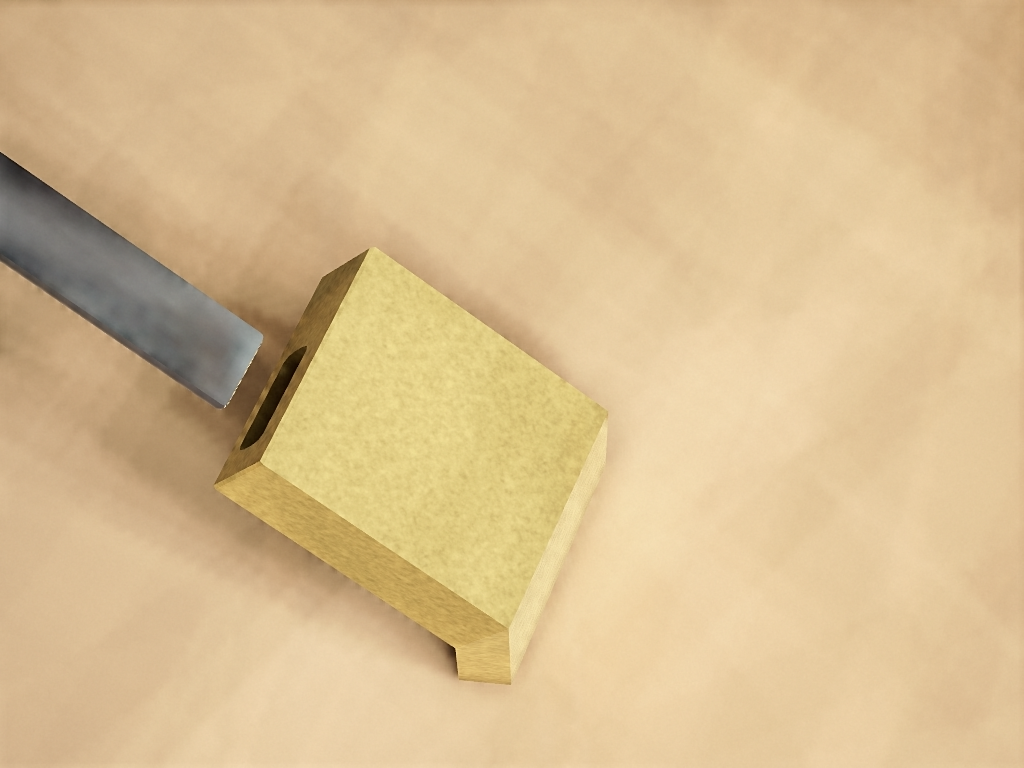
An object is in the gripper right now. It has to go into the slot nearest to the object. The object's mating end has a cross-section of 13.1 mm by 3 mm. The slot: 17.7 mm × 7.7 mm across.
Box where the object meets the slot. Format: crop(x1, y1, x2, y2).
crop(0, 200, 420, 620)
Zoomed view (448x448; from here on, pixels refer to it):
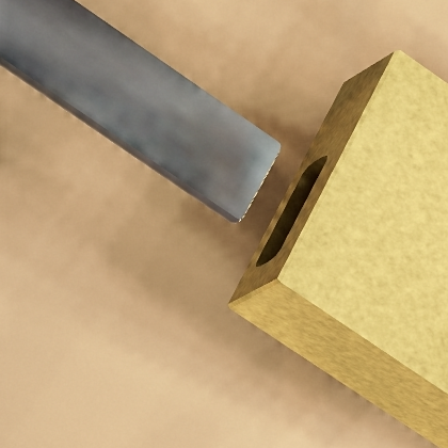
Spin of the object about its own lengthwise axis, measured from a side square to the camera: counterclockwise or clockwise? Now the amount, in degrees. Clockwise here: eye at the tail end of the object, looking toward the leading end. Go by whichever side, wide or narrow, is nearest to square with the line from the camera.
counterclockwise, 24 deg
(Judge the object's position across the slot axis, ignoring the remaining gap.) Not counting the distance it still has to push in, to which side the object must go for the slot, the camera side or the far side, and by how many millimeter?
To the far side, 10.0 mm.
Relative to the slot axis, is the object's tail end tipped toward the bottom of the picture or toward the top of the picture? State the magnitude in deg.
0 deg
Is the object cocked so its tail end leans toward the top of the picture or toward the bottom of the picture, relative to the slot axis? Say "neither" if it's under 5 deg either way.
neither
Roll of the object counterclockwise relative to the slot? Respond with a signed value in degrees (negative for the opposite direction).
-3
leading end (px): (259, 185)
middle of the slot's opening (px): (291, 211)
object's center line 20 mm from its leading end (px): (136, 101)
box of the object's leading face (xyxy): [233, 143, 286, 228]
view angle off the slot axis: 76 deg
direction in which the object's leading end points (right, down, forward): [0.78, 0.55, 0.31]
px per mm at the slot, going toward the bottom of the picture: 7.4
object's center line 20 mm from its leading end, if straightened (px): (135, 101)
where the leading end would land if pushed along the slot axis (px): (308, 218)
